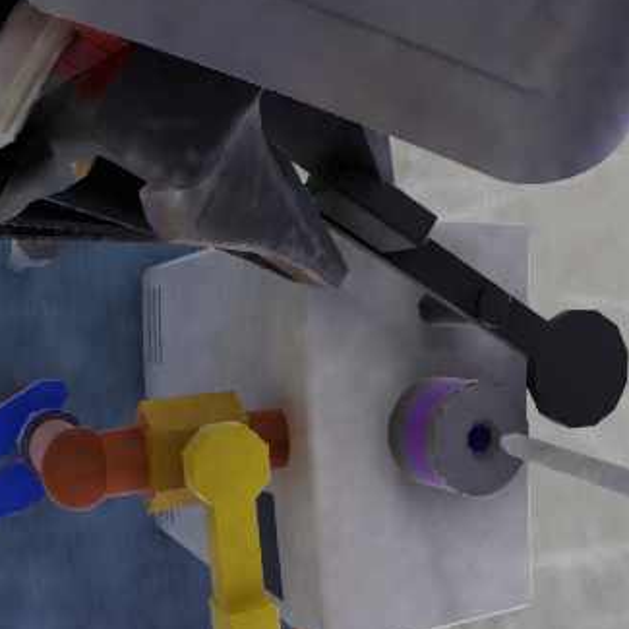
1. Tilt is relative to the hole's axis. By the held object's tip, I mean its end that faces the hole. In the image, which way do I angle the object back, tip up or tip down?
Tip down
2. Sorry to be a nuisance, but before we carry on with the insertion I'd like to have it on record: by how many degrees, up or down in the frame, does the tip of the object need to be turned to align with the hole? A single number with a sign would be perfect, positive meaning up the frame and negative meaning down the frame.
-4°
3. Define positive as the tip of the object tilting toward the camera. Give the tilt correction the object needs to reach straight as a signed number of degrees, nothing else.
-2
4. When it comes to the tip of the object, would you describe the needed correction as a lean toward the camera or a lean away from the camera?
Away
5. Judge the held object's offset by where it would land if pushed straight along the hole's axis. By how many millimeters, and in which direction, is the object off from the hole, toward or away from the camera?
5.7 mm toward the camera
